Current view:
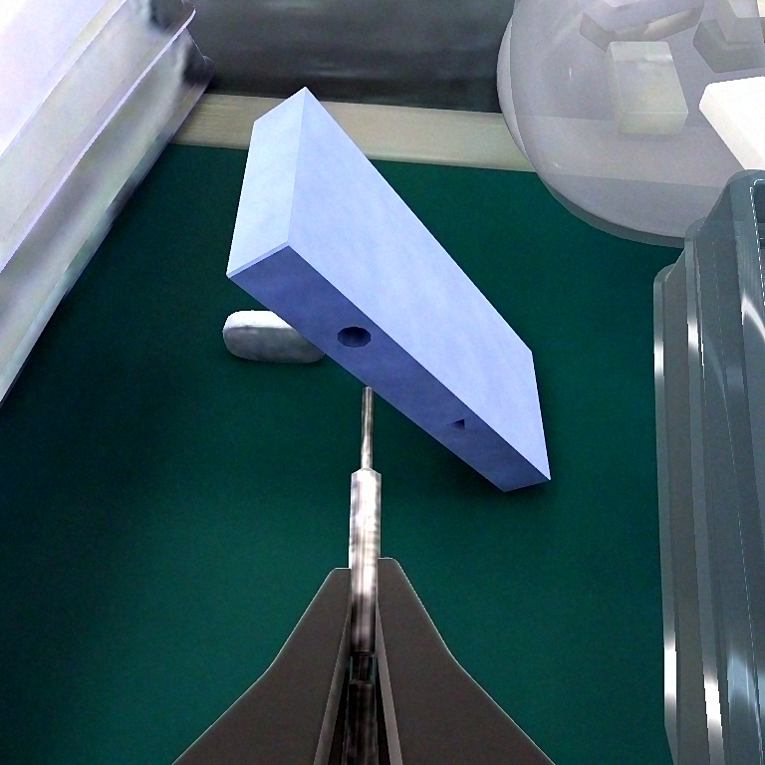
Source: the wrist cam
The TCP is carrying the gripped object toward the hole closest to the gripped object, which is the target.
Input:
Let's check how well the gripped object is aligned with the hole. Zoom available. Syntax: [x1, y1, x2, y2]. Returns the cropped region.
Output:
[210, 250, 550, 590]
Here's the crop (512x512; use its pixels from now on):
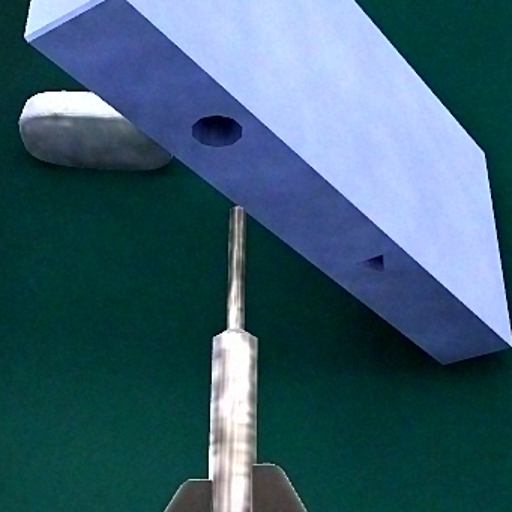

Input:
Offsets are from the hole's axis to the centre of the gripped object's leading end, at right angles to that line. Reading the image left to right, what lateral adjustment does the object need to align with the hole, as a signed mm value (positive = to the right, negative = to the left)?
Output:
-3 mm

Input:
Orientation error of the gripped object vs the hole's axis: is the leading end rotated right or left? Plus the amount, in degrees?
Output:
0°

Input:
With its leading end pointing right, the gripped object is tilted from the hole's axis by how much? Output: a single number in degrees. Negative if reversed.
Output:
0

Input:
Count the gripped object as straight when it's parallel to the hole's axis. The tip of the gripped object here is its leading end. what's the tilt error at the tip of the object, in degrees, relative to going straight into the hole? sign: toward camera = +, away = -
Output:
+6°

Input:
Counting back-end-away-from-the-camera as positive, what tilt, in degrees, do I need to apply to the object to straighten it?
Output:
-6 degrees

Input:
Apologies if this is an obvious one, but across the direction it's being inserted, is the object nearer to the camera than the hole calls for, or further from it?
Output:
nearer

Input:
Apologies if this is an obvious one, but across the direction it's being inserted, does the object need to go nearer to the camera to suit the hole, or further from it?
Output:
further
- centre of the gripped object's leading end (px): (237, 208)
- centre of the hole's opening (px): (217, 131)
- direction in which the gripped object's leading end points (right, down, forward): [0.01, -0.88, 0.47]
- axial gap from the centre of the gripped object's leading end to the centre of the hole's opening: 16 mm
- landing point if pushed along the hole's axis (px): (239, 116)
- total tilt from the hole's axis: 6°
